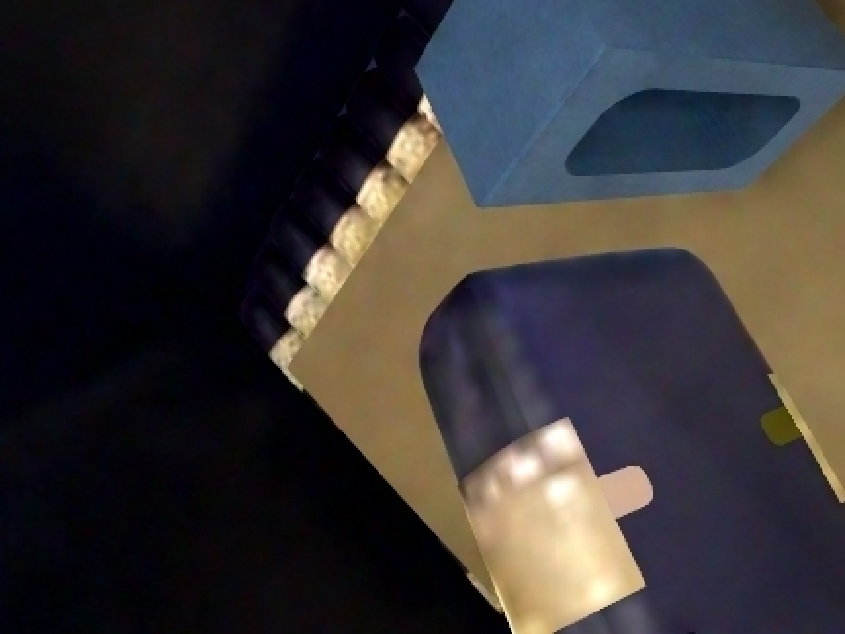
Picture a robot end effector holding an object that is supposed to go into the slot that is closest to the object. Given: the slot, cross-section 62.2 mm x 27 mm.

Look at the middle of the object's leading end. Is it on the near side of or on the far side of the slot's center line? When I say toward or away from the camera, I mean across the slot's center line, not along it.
near side
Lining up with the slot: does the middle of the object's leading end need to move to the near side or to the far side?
far side
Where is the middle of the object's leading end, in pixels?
(559, 273)
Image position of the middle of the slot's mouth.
(692, 134)
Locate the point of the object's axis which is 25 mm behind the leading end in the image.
(619, 398)
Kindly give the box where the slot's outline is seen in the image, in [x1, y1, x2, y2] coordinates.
[548, 86, 814, 177]
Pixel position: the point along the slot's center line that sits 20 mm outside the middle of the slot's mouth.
(739, 210)
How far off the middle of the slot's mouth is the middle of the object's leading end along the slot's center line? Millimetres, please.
20 mm
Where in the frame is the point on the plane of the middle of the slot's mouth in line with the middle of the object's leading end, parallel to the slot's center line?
(515, 184)
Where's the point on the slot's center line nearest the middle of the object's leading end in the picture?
(740, 211)
